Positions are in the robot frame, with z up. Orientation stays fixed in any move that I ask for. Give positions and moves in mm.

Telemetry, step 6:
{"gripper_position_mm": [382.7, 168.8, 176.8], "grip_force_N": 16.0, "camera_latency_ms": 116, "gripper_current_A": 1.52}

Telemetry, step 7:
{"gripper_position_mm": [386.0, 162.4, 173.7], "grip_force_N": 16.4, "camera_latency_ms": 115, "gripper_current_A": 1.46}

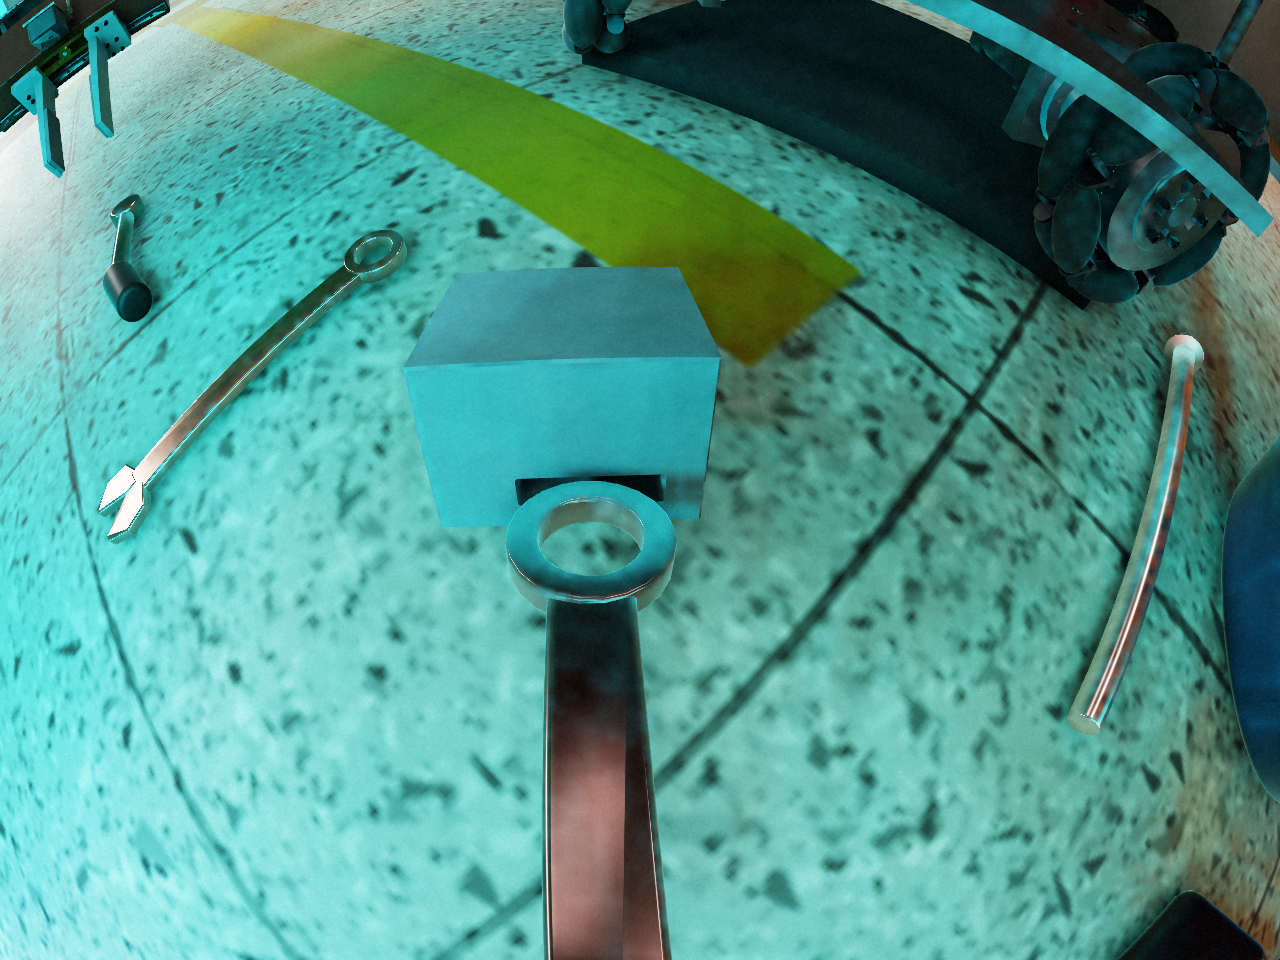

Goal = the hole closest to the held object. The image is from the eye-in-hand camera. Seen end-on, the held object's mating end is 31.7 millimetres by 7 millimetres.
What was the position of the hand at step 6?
[382.7, 168.8, 176.8]
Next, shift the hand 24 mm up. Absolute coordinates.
[386.0, 162.4, 197.7]
